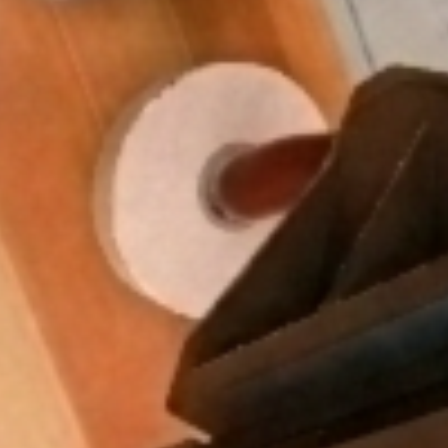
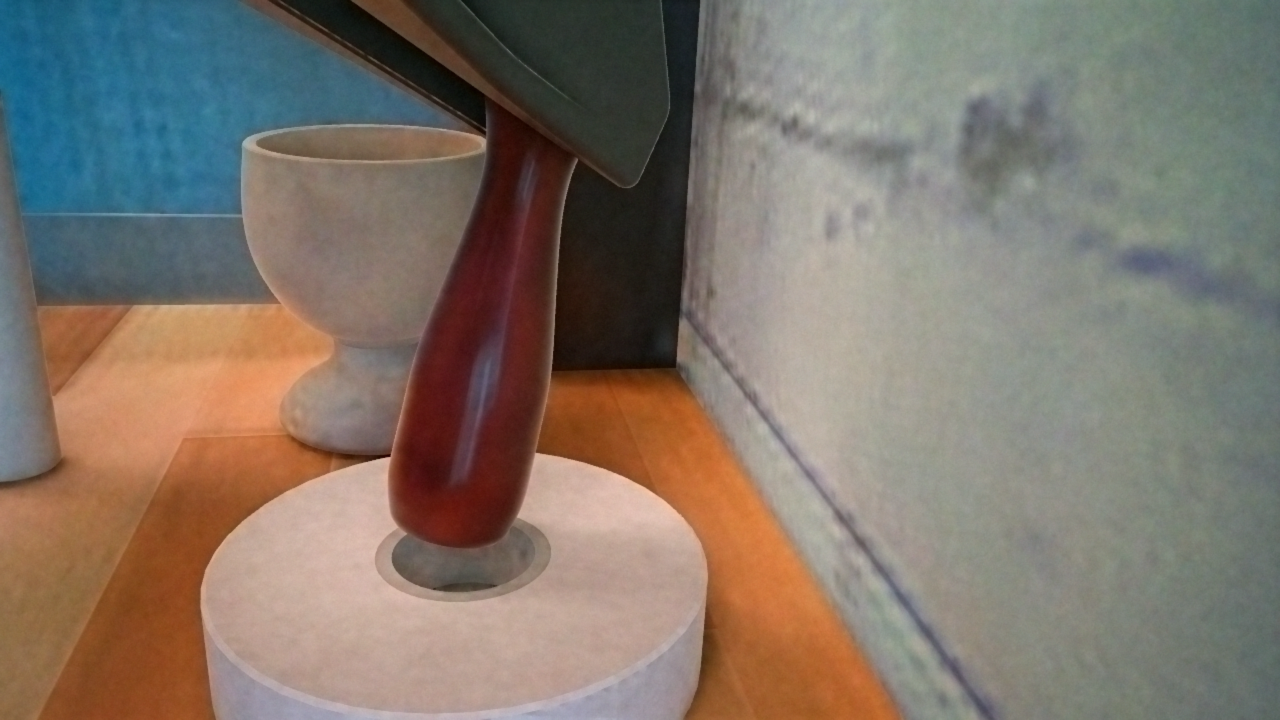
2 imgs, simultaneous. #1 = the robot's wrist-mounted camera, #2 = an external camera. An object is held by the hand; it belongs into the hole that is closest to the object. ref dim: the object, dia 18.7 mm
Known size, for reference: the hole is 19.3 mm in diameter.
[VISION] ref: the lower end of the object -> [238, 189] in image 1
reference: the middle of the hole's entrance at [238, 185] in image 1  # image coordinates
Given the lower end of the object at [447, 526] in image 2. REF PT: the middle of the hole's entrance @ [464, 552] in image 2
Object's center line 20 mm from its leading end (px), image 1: [286, 174]
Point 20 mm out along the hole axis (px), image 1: [277, 191]
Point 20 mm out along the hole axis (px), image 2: [462, 418]
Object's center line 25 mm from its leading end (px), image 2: [487, 349]
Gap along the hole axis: 3.9 mm
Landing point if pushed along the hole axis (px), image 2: [448, 551]
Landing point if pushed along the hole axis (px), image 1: [231, 188]
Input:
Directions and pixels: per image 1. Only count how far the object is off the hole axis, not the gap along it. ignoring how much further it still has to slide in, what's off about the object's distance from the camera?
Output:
it's too close
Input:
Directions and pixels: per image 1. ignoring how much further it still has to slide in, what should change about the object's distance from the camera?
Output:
make it farther
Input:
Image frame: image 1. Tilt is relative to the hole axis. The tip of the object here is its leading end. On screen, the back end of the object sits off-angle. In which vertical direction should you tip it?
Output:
Down
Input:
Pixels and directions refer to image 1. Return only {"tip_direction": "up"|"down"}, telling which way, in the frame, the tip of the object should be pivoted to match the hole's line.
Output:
{"tip_direction": "up"}
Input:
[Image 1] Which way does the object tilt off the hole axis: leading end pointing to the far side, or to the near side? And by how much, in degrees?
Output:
Near side, 6°
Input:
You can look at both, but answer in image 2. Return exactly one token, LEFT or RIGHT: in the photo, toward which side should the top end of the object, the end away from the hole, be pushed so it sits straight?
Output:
LEFT
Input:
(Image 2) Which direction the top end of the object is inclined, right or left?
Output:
It is inclined to the right.
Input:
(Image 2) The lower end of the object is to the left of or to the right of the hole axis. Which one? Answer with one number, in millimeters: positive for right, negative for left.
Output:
-2.1
